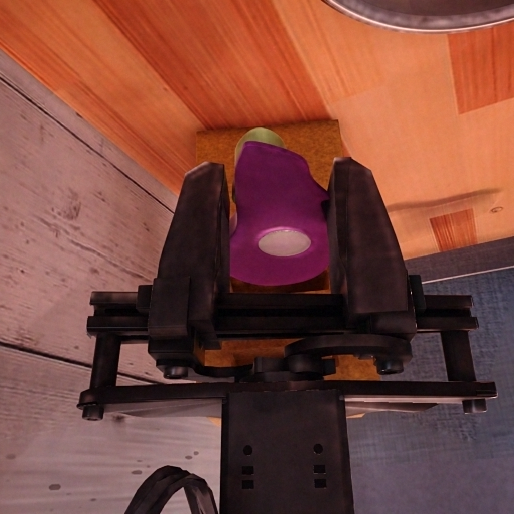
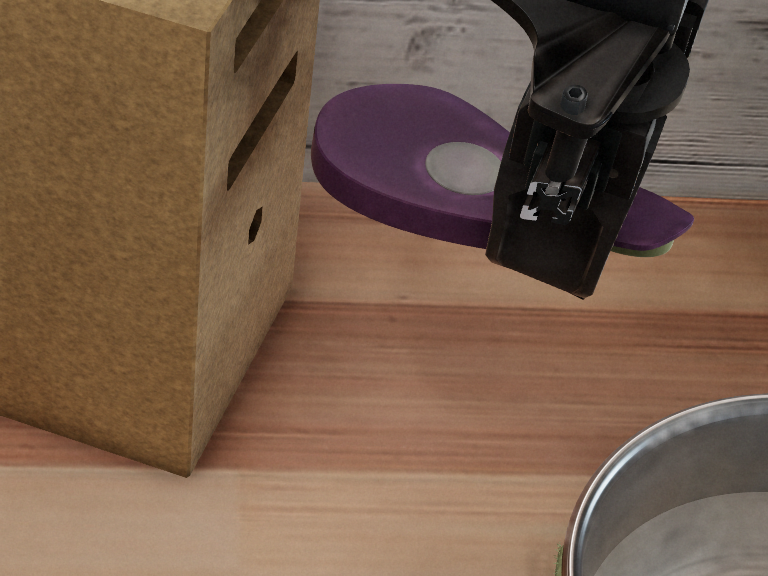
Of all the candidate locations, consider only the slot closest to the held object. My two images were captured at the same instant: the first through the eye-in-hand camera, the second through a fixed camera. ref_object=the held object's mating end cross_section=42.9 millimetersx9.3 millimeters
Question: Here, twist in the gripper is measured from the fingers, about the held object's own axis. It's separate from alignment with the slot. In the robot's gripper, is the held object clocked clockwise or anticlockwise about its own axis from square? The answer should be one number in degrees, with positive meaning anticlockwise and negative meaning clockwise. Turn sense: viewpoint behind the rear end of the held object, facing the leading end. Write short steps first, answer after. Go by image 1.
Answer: Across its leading end, its midline runs from [257, 277] to [294, 275]
Square in the fingers, that would run from [257, 277] to [294, 275]
So it's rolled about 0°
Answer: 0

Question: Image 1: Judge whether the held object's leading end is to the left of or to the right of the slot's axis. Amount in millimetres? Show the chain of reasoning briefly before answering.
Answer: Leading end at [276, 276], slot at [278, 282]
Gap along the axis ≈ 12.7 mm
Pushed straight in, it lands at [277, 287]
Its miss has a component of 1.7 px to the left
Scale that way ≈ 2.28 px/mm
Offset = 1.7 / 2.28 = 0.7 mm
Answer: Left, 0.7 mm

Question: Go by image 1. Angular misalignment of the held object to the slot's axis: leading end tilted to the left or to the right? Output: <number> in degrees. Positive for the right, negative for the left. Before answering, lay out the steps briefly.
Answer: Leading end at [276, 276]
50 mm back along its center line: [270, 213]
If it were straight, that would be at [272, 215]
The difference has a component of 2.1 px to the left
At about 3.12 px/mm, that's 2.1 / 3.12 = 0.7 mm
Its rear end leans asin(0.7 / 50) = 1° that way, so its leading end points to the right
Answer: 1

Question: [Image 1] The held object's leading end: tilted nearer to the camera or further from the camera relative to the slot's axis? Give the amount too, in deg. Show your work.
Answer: Leading end at [276, 276]
50 mm back along its center line: [270, 213]
If it were straight, that would be at [272, 215]
The difference has a component of 2.2 px further from the camera
At about 2.7 px/mm, that's 2.2 / 2.7 = 0.8 mm
Its rear end leans asin(0.8 / 50) = 1° that way, so its leading end points nearer to the camera
Answer: Nearer, 1°

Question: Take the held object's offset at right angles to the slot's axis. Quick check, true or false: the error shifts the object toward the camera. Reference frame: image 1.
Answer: True

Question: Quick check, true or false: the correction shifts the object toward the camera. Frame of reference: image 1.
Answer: False

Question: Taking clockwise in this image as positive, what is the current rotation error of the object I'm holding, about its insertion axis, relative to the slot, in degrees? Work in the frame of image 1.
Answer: +2°
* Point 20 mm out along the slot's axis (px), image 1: [277, 263]
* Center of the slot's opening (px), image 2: [263, 119]
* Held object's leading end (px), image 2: [316, 125]
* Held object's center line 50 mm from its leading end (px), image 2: [525, 188]
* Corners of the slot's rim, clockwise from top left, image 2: [298, 47], [295, 82], [226, 194], [228, 160]
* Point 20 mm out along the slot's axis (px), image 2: [344, 143]
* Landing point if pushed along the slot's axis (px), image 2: [265, 109]

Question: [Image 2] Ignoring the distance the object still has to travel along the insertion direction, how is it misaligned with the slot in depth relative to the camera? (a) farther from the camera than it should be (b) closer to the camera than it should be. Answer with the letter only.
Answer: b
